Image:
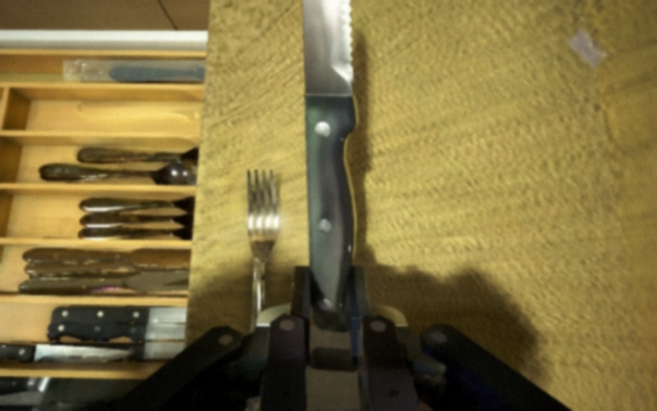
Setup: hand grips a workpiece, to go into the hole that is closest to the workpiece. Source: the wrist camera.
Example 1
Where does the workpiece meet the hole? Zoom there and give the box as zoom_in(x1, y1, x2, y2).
zoom_in(230, 151, 490, 411)
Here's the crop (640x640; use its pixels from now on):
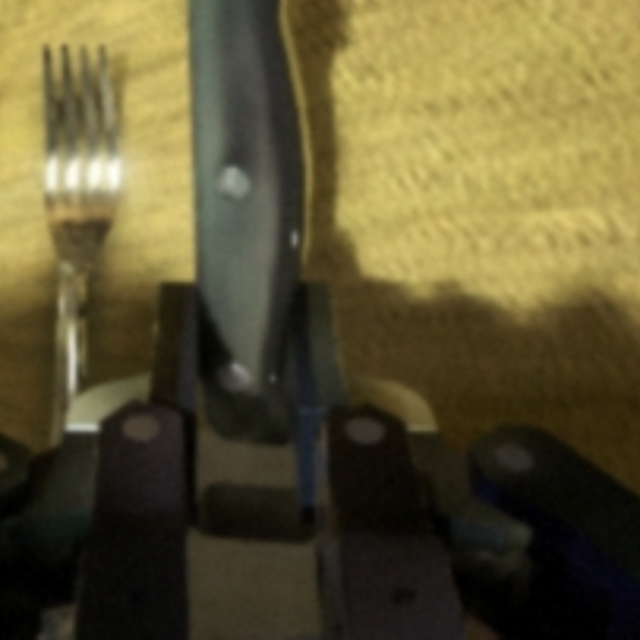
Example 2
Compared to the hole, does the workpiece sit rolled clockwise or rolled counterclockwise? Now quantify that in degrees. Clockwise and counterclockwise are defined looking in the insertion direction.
Clockwise, 2°
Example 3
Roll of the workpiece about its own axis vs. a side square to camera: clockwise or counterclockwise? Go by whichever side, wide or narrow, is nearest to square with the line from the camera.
Clockwise
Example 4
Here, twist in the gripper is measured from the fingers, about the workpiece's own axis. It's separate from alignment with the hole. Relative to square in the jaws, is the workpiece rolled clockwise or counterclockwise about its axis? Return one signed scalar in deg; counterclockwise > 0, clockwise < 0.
-11
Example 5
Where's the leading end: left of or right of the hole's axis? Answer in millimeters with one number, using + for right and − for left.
+1
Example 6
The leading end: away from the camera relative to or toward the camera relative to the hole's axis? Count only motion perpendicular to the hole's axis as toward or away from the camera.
Toward
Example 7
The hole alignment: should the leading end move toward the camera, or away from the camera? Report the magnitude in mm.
Away, 7 mm
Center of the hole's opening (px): (257, 512)
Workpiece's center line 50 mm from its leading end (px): (256, 199)
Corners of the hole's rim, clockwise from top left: (204, 481), (320, 489), (315, 546), (191, 536)
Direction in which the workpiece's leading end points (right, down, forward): [0.01, 0.92, 0.39]
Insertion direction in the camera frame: [0.03, 0.92, 0.38]
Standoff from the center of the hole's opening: 27 mm
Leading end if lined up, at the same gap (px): (254, 408)
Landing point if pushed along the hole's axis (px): (262, 537)
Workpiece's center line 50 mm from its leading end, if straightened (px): (251, 198)
